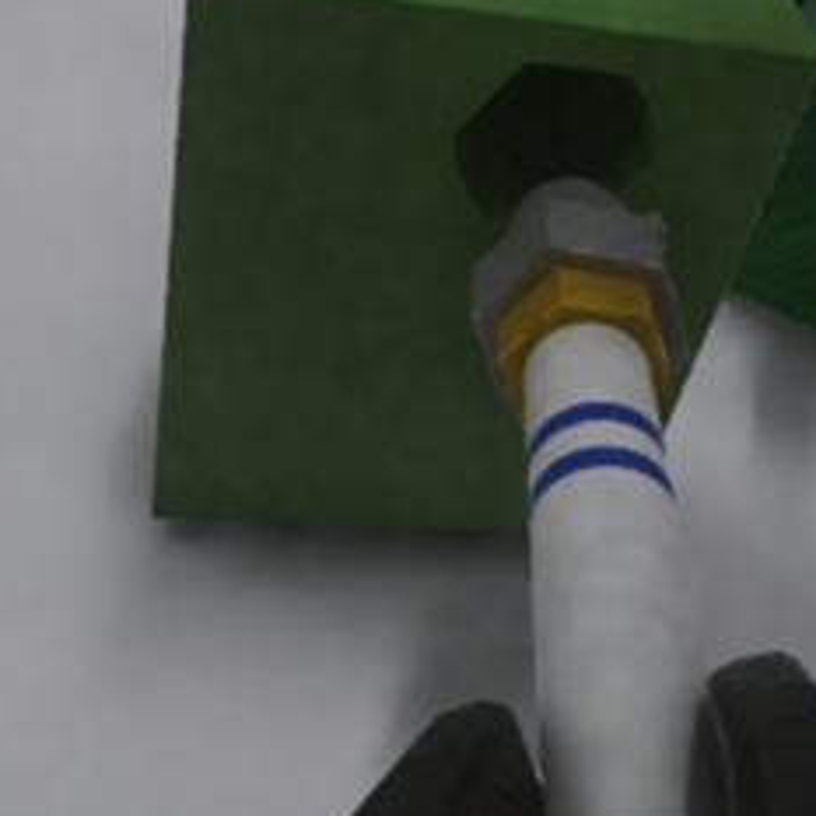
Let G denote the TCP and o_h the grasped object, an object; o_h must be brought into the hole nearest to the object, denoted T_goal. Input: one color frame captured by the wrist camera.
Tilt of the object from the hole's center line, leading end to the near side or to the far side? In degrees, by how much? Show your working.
Leading end at [568, 226]
50 mm back along its center line: [596, 459]
If it were straight, that would be at [650, 525]
The difference has a component of 68.1 px to the near side
At about 6.32 px/mm, that's 68.1 / 6.32 = 10.8 mm
Its tail end leans asin(10.8 / 50) = 12° that way, so its leading end points to the far side
So: far side, 12 degrees
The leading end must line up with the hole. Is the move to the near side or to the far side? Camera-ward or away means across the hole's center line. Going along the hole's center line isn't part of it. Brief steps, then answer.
Leading end at [568, 226], hole at [555, 148]
Gap along the axis ≈ 8.3 mm
Pushed straight in, it lands at [558, 188]
Its miss has a component of 39.2 px to the far side
Scale that way ≈ 6.09 px/mm
Offset = 39.2 / 6.09 = 6.4 mm
So: near side
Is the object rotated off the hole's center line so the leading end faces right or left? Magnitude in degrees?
right, 4 degrees
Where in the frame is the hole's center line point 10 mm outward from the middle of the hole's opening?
[568, 194]
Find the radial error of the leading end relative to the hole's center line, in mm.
6.5 mm
